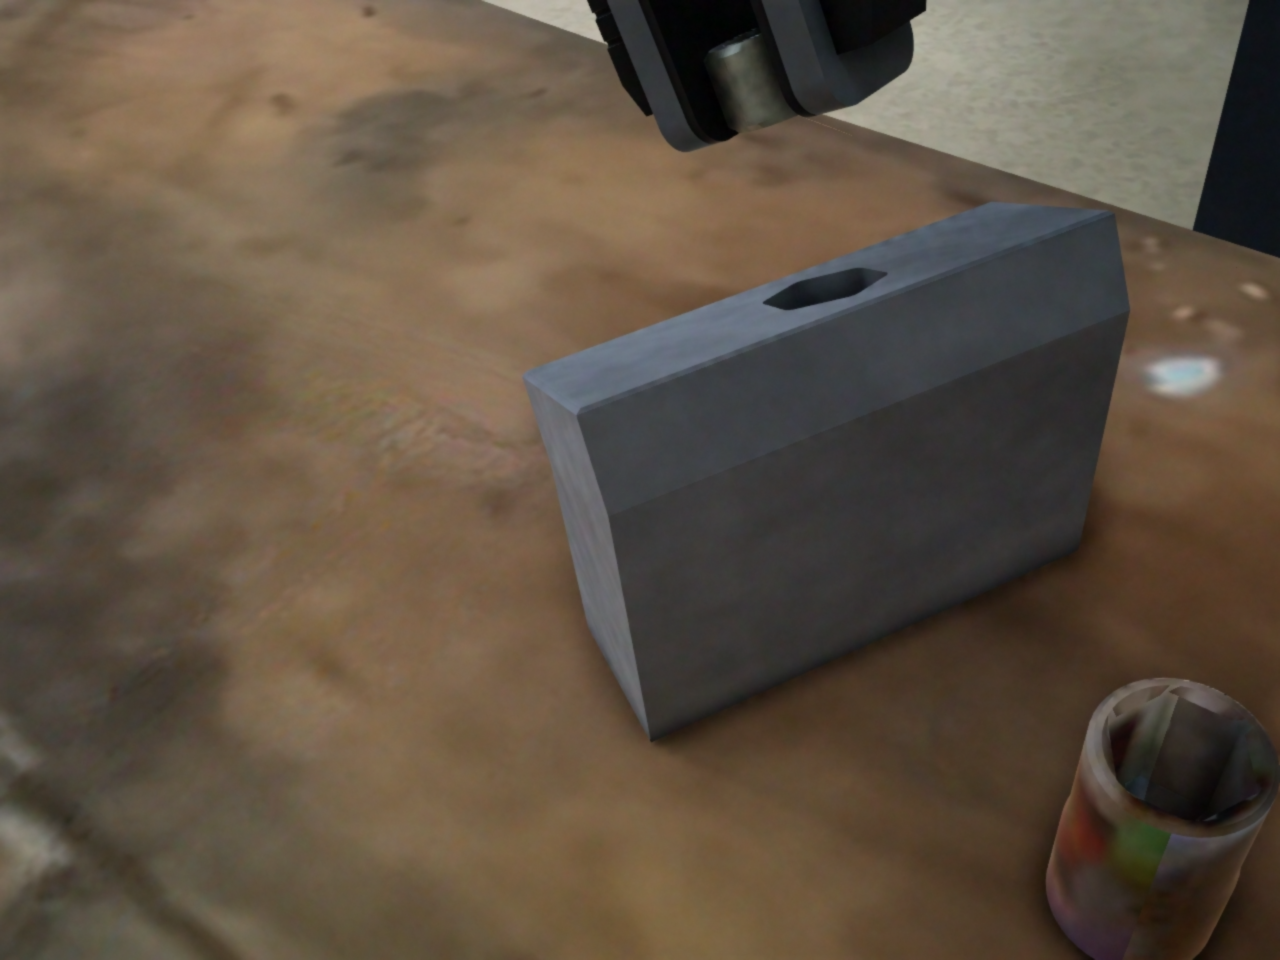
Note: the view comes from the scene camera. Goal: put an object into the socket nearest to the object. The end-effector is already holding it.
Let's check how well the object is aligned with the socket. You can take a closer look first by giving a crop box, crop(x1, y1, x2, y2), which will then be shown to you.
crop(710, 10, 1070, 370)
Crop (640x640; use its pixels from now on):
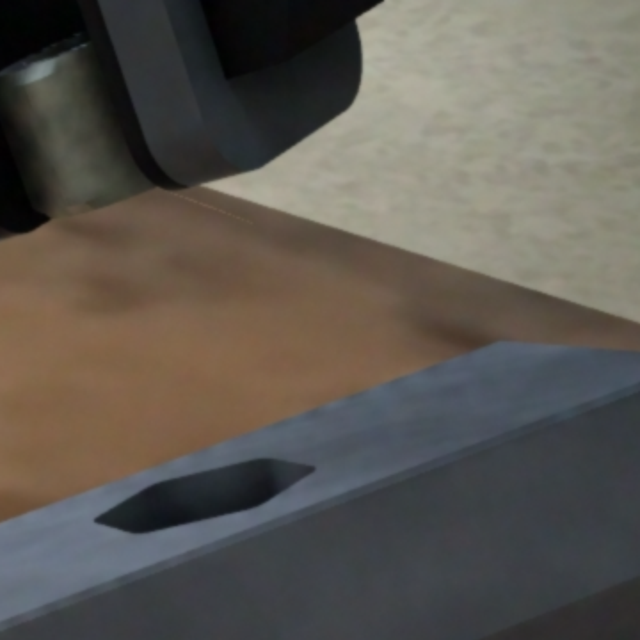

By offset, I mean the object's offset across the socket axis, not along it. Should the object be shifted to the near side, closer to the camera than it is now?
Yes

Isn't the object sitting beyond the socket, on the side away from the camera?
Yes

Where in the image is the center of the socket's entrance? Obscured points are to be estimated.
(203, 494)

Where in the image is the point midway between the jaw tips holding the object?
(115, 82)

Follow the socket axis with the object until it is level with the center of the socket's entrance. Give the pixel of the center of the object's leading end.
(214, 487)

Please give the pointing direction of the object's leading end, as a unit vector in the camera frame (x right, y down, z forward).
[0.38, 0.86, 0.34]

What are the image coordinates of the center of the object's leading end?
(141, 179)

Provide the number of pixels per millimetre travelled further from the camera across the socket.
3.0

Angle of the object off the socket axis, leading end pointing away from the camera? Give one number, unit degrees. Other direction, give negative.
2

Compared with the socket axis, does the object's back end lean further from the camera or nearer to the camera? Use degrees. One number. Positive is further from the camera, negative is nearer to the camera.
-2
